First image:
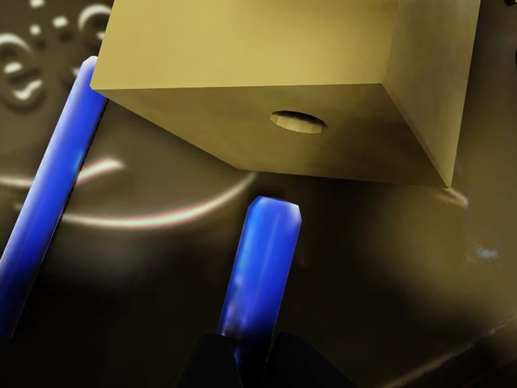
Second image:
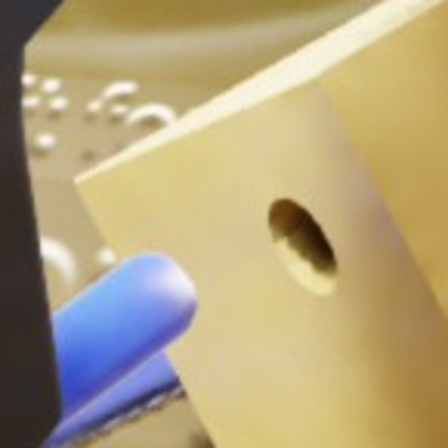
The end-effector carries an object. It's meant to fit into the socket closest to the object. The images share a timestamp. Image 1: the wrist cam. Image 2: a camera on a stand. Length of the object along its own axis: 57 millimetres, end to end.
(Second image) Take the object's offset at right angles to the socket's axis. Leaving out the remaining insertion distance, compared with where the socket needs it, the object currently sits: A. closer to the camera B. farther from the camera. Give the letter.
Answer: A

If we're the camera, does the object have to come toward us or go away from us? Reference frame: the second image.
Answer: away from us

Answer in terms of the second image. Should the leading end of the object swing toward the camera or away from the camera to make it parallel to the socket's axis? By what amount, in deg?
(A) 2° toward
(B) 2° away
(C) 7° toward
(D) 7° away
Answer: D

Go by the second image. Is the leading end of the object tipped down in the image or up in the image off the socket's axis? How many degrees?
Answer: up, 6°

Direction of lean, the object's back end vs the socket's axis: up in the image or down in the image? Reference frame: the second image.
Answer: down
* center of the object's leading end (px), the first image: (279, 198)
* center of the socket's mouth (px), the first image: (298, 122)
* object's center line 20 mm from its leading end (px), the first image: (240, 353)
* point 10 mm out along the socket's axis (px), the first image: (282, 194)
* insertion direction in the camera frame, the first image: [0.22, -0.96, 0.15]
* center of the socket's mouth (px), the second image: (303, 246)
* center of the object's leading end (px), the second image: (178, 278)
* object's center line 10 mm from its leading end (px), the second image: (77, 356)
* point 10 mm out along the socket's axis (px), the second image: (200, 306)
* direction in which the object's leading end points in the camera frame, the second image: [0.74, -0.57, 0.36]
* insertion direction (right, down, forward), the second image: [0.76, -0.45, 0.46]
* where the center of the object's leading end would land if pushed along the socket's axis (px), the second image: (292, 212)
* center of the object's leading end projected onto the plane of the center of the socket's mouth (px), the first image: (297, 115)
